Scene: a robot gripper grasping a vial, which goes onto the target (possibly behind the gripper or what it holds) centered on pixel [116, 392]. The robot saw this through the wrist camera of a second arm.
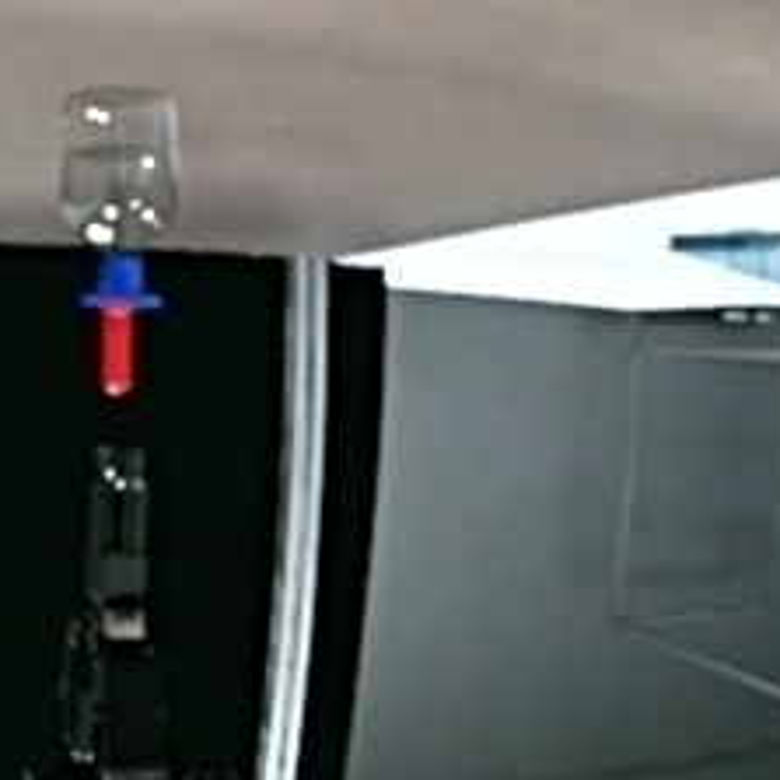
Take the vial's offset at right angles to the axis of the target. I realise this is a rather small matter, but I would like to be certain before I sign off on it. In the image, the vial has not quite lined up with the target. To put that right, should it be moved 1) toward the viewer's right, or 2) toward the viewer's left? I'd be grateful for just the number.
2
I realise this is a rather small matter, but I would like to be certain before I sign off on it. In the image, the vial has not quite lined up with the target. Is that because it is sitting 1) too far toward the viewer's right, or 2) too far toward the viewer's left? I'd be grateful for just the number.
1
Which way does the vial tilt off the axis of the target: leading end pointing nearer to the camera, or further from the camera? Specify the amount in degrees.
0°
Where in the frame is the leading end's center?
(120, 448)
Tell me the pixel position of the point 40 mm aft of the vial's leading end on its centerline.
(117, 529)
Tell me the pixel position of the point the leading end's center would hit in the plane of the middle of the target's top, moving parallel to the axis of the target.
(121, 392)
